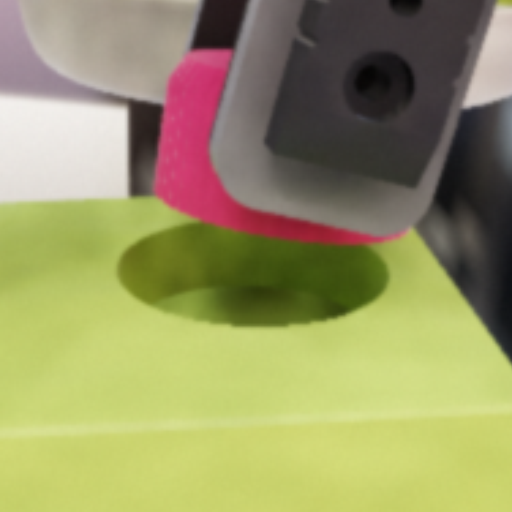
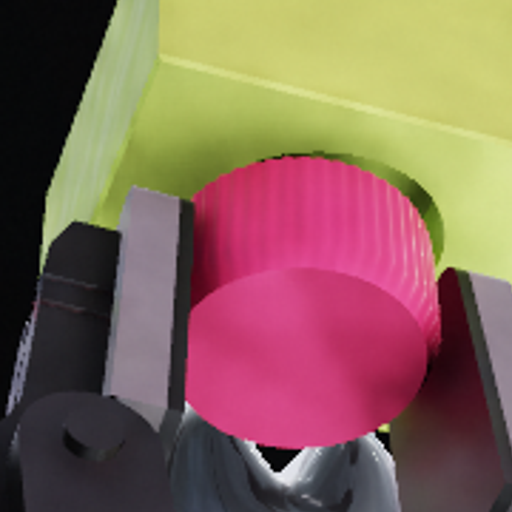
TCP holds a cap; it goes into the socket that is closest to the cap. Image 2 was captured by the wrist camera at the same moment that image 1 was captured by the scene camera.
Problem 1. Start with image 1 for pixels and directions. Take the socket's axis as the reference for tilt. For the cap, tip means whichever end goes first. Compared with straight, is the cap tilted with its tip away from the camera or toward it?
It's tilted with its tip toward the camera.

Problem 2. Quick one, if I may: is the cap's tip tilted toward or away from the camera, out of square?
Toward

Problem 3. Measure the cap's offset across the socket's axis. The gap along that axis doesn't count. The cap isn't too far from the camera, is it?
Yes, it is.

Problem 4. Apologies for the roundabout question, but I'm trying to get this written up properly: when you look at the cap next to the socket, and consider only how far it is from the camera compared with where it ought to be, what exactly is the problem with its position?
It's too far from the camera

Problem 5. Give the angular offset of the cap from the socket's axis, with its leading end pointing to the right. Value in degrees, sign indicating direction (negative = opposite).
-6

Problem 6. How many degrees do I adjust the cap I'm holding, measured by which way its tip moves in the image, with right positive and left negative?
6°
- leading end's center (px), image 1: (283, 203)
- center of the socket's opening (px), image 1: (253, 266)
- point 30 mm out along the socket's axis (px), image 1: (263, 9)
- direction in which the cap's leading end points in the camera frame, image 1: [-0.17, 0.90, 0.40]
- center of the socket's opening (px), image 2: (311, 245)
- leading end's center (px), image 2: (298, 262)
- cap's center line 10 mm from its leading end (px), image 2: (299, 323)
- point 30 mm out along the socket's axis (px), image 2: (323, 459)
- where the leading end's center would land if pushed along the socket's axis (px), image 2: (296, 219)
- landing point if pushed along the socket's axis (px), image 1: (280, 254)

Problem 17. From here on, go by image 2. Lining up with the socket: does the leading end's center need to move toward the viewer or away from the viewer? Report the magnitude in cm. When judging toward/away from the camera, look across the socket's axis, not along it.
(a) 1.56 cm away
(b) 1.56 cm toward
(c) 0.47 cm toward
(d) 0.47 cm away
d

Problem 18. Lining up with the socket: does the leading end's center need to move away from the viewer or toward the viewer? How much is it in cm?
away, 0.47 cm

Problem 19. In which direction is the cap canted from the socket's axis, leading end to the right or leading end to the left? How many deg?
right, 1°
